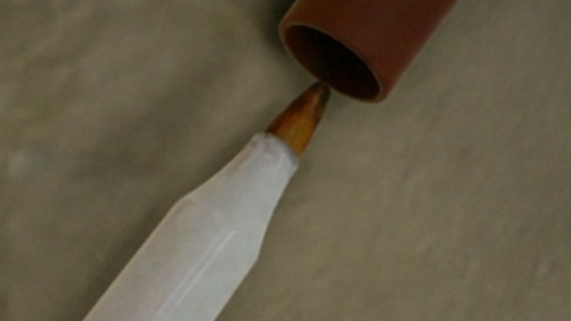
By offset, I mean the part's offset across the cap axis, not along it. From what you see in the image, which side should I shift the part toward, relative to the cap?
The left
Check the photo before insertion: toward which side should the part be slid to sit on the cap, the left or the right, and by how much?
The left, 0.7 mm
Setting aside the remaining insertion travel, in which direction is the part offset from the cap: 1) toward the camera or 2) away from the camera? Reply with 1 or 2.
2
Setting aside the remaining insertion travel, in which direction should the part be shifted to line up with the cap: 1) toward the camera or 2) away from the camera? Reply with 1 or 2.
1
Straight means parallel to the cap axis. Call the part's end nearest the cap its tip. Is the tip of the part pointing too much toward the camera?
No
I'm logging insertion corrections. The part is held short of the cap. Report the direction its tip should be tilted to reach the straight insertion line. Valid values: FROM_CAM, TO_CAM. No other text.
TO_CAM
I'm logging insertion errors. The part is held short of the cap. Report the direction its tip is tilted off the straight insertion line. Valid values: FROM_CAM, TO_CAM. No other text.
FROM_CAM
